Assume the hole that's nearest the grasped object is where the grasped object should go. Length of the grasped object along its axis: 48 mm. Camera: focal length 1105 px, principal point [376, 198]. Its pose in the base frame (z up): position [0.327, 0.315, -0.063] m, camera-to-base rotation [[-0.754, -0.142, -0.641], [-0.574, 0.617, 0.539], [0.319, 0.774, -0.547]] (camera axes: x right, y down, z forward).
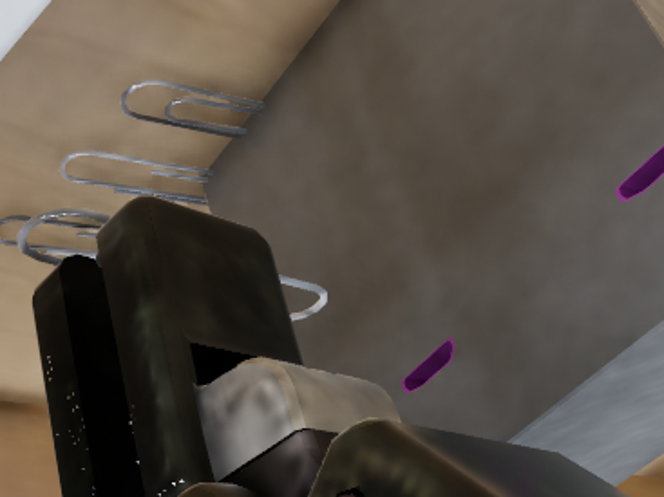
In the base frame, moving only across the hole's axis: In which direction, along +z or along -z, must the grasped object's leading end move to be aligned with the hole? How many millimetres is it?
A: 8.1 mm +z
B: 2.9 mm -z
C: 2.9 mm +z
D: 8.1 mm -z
A
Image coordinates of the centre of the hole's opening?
[428, 368]
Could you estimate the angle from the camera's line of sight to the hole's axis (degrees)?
46°
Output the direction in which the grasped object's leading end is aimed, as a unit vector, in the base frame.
[-0.99, 0.16, 0.02]
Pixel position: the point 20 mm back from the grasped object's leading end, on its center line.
[211, 280]
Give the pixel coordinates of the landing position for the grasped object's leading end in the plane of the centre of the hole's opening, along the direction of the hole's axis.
[415, 319]
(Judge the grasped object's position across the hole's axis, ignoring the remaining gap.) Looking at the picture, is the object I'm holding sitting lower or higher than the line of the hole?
higher
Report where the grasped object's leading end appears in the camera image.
[317, 309]
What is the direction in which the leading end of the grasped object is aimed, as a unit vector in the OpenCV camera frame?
[0.66, 0.26, 0.71]
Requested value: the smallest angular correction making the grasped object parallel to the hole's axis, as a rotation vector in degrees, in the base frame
[0, -1, 9]
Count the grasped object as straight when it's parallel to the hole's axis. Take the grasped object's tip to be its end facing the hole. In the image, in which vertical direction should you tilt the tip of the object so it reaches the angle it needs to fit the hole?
Up
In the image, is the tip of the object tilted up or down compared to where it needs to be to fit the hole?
down
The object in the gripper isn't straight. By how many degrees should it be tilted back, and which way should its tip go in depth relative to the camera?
7°, tip toward the camera
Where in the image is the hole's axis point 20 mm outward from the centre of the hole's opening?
[324, 361]
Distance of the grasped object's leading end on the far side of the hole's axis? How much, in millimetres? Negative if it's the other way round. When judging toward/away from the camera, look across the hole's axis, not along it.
3.8
